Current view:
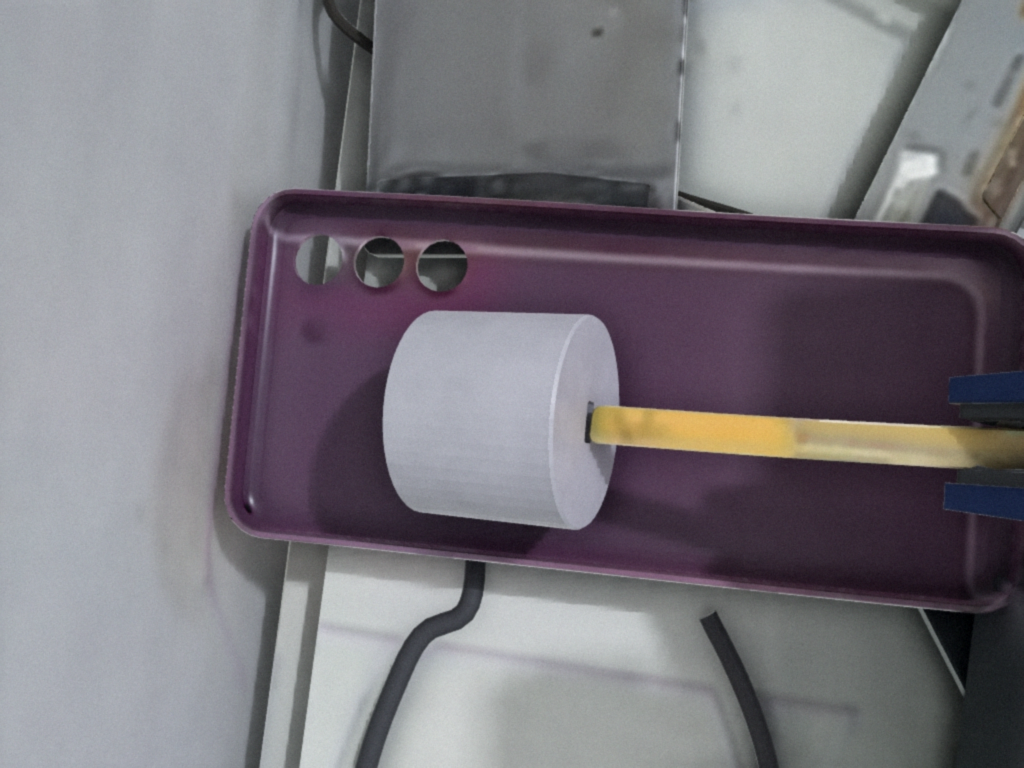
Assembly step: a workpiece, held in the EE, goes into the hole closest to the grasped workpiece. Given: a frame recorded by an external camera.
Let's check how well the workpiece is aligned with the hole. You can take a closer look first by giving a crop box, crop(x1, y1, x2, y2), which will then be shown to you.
crop(530, 310, 770, 550)
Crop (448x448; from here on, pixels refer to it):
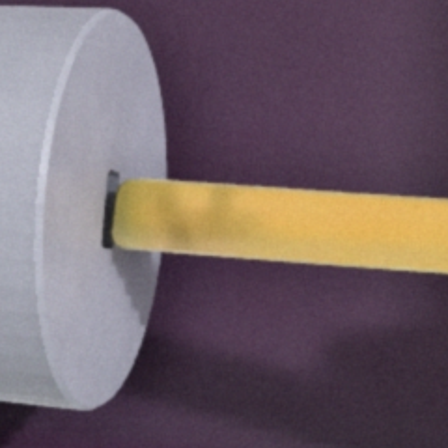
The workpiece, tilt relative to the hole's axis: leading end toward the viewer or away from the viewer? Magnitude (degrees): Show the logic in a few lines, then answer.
If it were straight, the workpiece would be seen about 72° from end-on
It's seen about 66° from end-on
Its rear end leans 72 - 66 = 6° toward the viewer, so its leading end points away from the viewer
So: 6° away
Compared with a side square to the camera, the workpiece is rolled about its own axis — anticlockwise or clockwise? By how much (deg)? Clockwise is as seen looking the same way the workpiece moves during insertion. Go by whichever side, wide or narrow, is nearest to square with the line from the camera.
3° anticlockwise
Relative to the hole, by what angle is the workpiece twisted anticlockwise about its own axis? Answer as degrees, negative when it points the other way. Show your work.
Across its leading end, its midline runs from (115, 247) to (117, 178)
Matched to the hole, that would run from (113, 247) to (119, 179)
So it's rolled about 7° anticlockwise
So: 7
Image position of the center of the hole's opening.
(110, 209)
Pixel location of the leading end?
(116, 213)
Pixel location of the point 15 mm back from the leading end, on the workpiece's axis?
(269, 222)
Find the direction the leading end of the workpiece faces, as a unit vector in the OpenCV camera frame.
[-0.87, -0.04, 0.48]
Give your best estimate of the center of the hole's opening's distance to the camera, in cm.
17.1 cm
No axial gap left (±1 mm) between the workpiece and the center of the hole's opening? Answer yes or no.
yes
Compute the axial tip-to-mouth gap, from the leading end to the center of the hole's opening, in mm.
0.4
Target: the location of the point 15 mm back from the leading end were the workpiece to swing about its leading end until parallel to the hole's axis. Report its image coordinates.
(275, 224)
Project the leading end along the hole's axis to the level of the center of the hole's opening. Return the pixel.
(111, 212)
